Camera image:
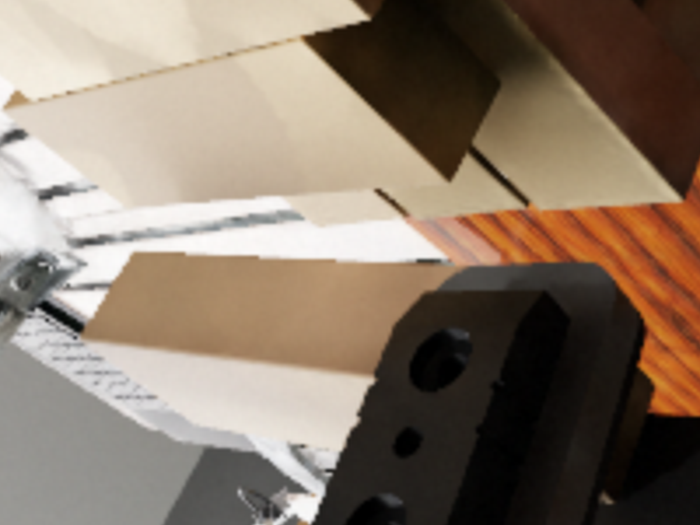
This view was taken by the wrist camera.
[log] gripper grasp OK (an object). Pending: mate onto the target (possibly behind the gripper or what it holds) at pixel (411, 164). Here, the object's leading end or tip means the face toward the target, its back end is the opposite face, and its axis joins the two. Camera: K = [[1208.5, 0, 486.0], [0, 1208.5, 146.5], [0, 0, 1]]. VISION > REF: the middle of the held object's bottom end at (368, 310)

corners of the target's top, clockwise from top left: (295, 113), (419, 100), (530, 217), (405, 218)
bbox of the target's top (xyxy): [295, 100, 530, 218]
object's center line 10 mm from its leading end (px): (334, 378)
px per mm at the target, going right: 7.2
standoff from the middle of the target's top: 22.5 mm
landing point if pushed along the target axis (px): (440, 170)
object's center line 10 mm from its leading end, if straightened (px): (333, 378)

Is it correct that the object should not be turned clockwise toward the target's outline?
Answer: Yes

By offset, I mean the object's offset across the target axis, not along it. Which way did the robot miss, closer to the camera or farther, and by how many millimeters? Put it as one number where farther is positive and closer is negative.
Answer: -2.7 mm

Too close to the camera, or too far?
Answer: Too close.

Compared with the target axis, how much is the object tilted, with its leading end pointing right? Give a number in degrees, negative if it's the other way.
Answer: -1

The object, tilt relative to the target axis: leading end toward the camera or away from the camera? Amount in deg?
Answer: away, 1°
